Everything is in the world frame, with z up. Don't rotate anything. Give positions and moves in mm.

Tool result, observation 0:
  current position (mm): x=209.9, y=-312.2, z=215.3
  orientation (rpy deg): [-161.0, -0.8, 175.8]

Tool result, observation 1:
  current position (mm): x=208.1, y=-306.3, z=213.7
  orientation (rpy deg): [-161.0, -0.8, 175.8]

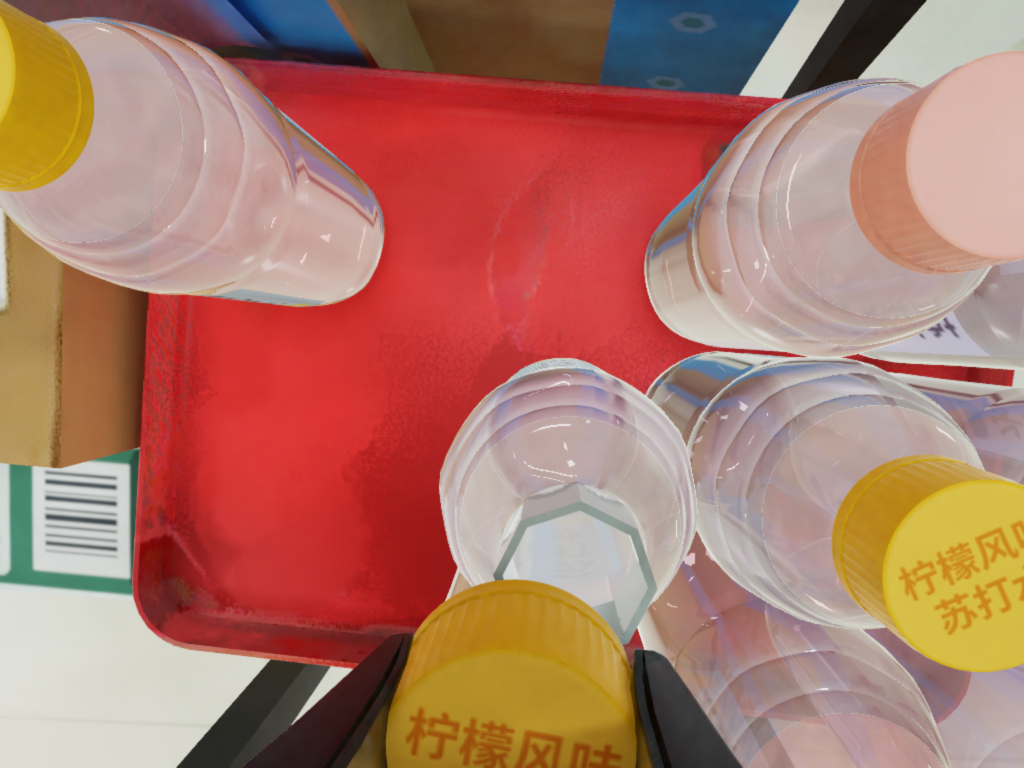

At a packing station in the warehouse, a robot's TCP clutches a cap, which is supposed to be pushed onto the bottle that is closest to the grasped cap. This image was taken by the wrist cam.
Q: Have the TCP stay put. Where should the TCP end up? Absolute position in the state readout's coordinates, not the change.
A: x=208.1, y=-306.3, z=213.7
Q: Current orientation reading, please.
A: [-161.0, -0.8, 175.8]
